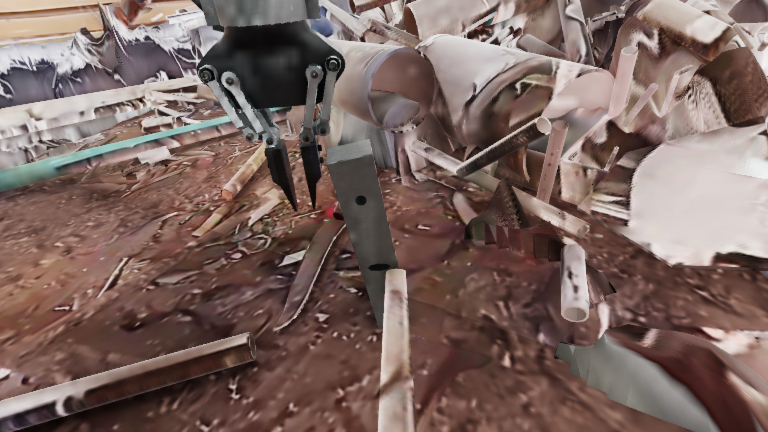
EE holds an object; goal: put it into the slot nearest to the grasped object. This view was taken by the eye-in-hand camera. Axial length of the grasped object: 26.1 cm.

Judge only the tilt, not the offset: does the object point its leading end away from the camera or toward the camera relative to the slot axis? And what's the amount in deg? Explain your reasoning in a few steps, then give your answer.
If it were straight, the object would be seen about 43° from end-on
It's seen about 26° from end-on
Its rear end leans 43 - 26 = 17° toward the camera, so its leading end points away from the camera
So: 17° away
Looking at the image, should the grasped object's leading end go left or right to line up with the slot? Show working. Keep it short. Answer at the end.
Leading end at [395, 271], slot at [379, 267]
Gap along the axis ≈ 8.7 mm
Pushed straight in, it lands at [394, 263]
Its miss has a component of 15.3 px right
Scale that way ≈ 1.36 px/mm
Offset = 15.3 / 1.36 = 11.2 mm
So: left
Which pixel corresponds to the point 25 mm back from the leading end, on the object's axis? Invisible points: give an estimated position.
[395, 288]
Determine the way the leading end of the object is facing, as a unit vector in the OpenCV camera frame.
[0.03, -0.30, 0.95]
